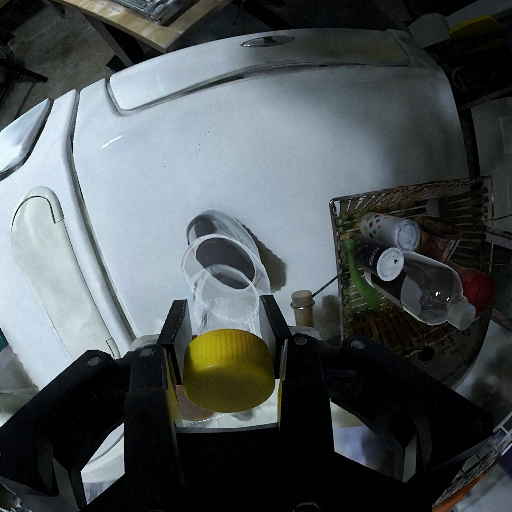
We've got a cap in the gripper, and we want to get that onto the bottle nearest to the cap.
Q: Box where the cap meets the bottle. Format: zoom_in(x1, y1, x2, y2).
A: zoom_in(170, 290, 310, 430)
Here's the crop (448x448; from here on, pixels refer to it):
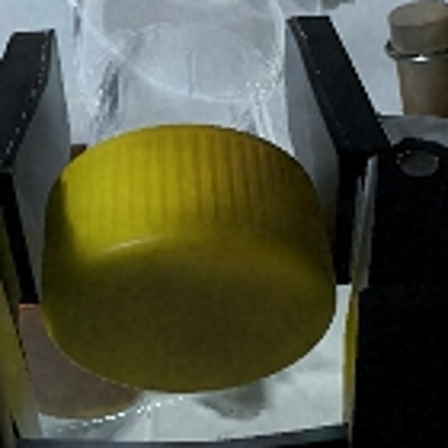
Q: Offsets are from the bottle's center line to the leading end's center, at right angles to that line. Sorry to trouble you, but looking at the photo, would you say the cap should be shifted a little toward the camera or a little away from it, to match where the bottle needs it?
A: away
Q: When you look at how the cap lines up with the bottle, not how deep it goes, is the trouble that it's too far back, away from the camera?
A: No
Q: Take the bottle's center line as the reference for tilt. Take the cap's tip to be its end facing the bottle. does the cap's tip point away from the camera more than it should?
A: no
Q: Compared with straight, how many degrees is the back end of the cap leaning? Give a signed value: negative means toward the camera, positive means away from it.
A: +10°
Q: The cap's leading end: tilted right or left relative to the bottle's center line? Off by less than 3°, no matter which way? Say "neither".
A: neither
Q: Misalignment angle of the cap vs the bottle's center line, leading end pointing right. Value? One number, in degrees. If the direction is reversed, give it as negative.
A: -1
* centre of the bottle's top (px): [185, 178]
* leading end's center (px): [183, 221]
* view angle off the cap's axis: 49°
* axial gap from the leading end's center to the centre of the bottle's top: 15 mm
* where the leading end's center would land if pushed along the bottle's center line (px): [179, 158]
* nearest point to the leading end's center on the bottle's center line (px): [189, 242]
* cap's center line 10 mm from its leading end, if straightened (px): [186, 272]
